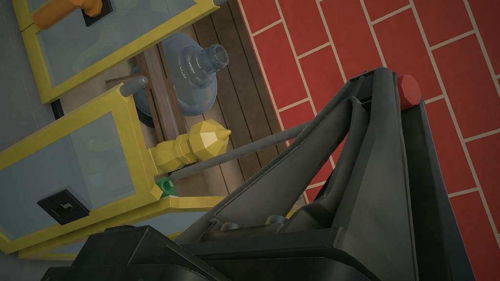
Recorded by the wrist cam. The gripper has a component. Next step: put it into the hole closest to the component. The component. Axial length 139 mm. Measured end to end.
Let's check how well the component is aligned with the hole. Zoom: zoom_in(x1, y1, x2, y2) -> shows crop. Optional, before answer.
zoom_in(130, 120, 230, 220)
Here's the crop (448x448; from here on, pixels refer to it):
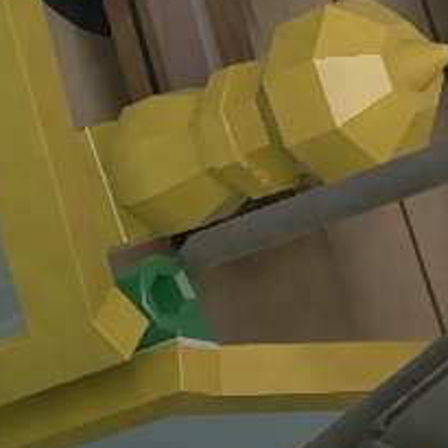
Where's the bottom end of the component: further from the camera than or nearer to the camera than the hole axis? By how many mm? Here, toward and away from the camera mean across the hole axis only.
1.5 mm further
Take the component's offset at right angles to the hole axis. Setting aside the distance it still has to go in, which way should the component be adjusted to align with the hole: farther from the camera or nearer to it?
Nearer
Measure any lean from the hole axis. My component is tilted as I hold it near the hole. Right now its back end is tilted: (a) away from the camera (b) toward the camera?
b
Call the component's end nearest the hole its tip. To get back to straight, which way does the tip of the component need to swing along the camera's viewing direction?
Toward the camera
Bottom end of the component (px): (182, 257)
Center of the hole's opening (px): (171, 293)
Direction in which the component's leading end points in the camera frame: [-0.62, 0.24, 0.75]
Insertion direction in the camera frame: [-0.79, 0.30, 0.54]
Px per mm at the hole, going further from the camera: 6.3
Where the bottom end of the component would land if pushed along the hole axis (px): (170, 262)
